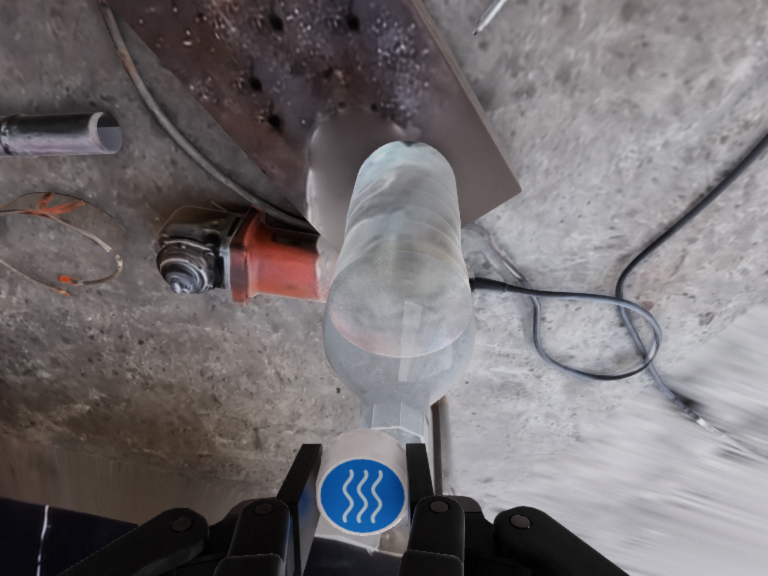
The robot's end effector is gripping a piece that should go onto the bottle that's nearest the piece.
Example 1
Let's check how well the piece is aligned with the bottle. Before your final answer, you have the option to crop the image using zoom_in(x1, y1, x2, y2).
zoom_in(260, 350, 450, 540)
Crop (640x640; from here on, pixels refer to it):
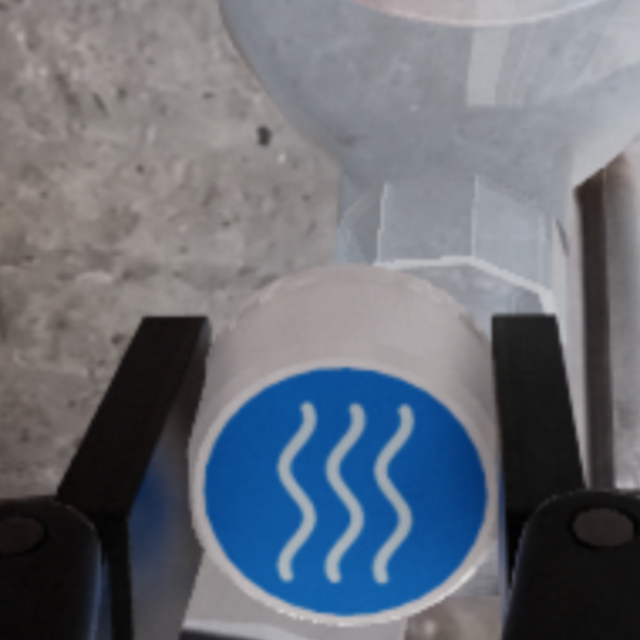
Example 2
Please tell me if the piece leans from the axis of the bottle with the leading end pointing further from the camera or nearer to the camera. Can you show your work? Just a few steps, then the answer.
If it were straight, the piece would be seen about 62° from end-on
It's seen about 34° from end-on
Its back end leans 62 - 34 = 28° nearer to the camera, so its leading end points further from the camera
So: further
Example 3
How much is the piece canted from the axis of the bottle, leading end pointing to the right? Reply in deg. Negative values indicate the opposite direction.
-1
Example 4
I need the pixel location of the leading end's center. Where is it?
[353, 403]
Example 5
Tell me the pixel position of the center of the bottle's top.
[448, 324]
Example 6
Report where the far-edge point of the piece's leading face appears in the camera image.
[344, 538]
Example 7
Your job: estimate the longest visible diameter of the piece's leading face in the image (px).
308 px
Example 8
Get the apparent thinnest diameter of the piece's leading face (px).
271 px
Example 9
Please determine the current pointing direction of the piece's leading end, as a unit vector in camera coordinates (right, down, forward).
[0.02, -0.21, 0.98]
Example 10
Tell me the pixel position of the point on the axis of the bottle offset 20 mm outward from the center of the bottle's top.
[437, 509]
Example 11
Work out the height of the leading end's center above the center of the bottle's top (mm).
10.1 mm
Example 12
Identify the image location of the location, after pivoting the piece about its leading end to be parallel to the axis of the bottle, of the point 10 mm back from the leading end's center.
[342, 500]
